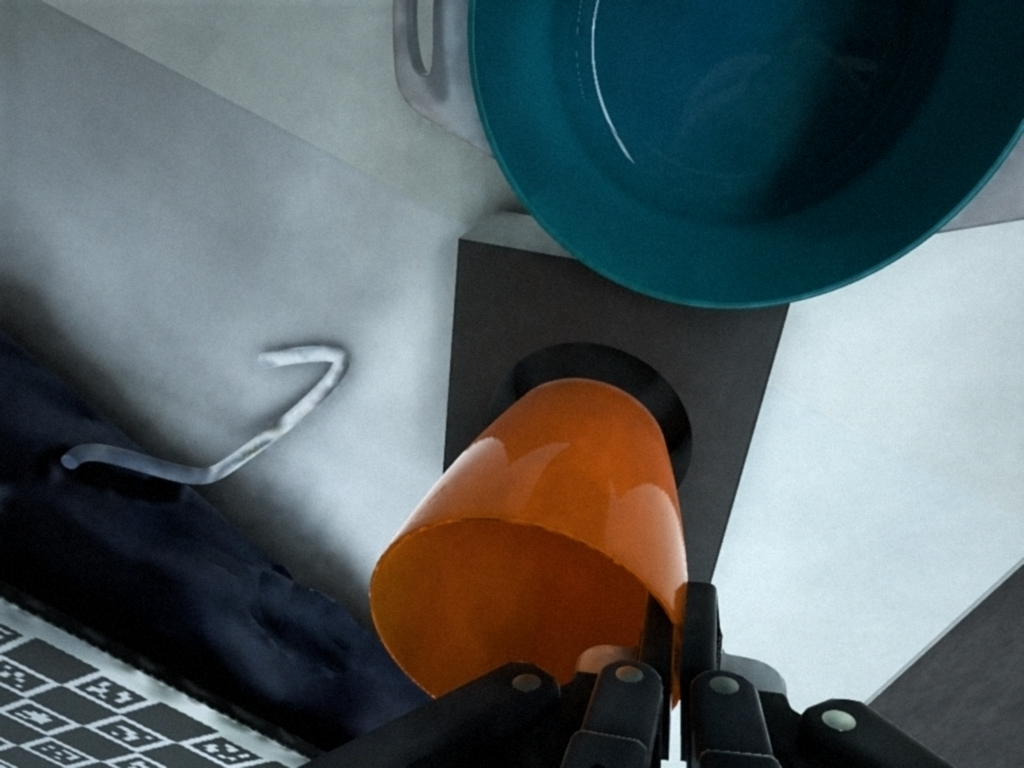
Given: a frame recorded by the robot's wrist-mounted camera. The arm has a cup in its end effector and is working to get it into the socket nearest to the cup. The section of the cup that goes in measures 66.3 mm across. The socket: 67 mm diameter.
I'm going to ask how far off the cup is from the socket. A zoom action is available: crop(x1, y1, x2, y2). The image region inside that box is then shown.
crop(400, 160, 940, 700)
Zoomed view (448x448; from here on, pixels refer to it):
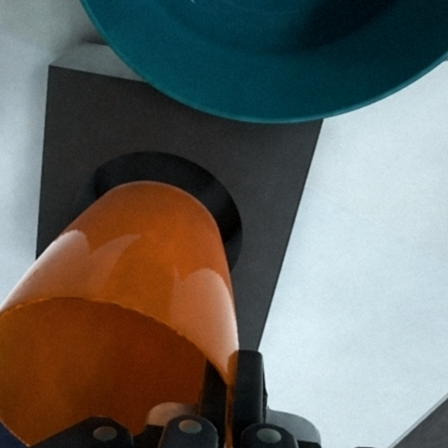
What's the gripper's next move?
Swing the cup's back end 7° nearer to the camera, pivoting on its leading end. Then push it straight in.
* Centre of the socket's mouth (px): (154, 231)
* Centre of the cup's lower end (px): (153, 236)
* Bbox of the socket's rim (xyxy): [72, 151, 242, 303]
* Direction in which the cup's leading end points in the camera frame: [0.27, -0.52, 0.81]
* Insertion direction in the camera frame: [0.27, -0.42, 0.87]
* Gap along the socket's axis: 4.1 mm
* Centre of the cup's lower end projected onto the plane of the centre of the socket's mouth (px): (155, 231)
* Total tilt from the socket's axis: 7°
